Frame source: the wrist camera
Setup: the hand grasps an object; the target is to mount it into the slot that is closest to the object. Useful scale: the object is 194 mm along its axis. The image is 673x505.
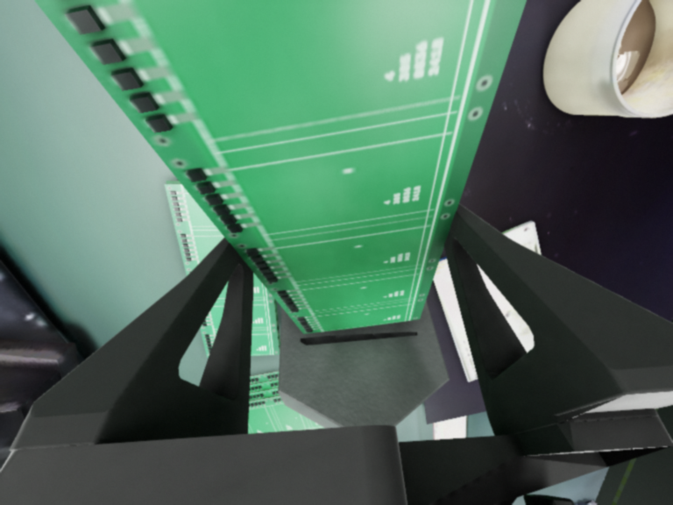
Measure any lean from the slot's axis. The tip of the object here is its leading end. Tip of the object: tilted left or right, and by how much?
Right by 7.6°
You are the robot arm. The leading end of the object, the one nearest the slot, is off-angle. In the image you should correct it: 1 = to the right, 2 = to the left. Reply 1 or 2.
2
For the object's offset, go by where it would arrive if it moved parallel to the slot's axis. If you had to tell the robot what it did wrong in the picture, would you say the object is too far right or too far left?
I'd say it's too far left.
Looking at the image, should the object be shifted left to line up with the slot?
No
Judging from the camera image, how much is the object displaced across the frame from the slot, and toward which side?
1.1 mm toward the left
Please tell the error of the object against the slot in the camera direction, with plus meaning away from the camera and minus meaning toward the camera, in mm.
+3.6 mm
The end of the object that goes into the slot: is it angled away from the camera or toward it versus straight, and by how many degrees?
Away from the camera, 8.9°
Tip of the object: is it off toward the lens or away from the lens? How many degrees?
Away from the lens, 8.9°
